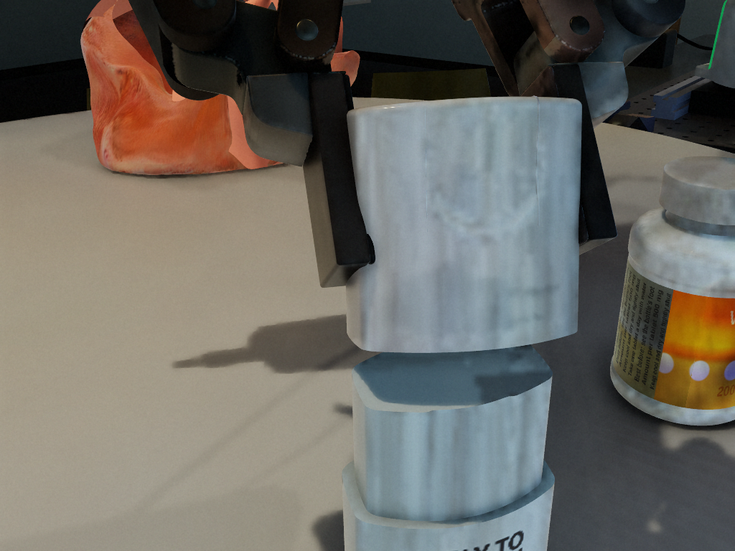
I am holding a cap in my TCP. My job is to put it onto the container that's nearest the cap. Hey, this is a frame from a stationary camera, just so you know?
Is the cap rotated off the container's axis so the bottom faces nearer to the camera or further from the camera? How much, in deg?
Nearer, 16 degrees

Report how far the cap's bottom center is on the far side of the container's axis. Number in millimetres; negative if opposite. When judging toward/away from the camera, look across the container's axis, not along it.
3.7

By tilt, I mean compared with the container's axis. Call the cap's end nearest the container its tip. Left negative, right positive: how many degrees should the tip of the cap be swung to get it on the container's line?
-3°

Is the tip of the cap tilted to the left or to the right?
The tip is tilted to the right.

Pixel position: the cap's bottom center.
(460, 332)

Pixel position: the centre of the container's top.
(451, 369)

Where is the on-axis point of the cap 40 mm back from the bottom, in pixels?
(456, 130)

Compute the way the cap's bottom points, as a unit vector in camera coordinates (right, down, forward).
[0.04, 0.98, 0.17]

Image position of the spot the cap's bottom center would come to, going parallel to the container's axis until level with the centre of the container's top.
(459, 360)

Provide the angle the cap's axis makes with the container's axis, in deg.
17 degrees
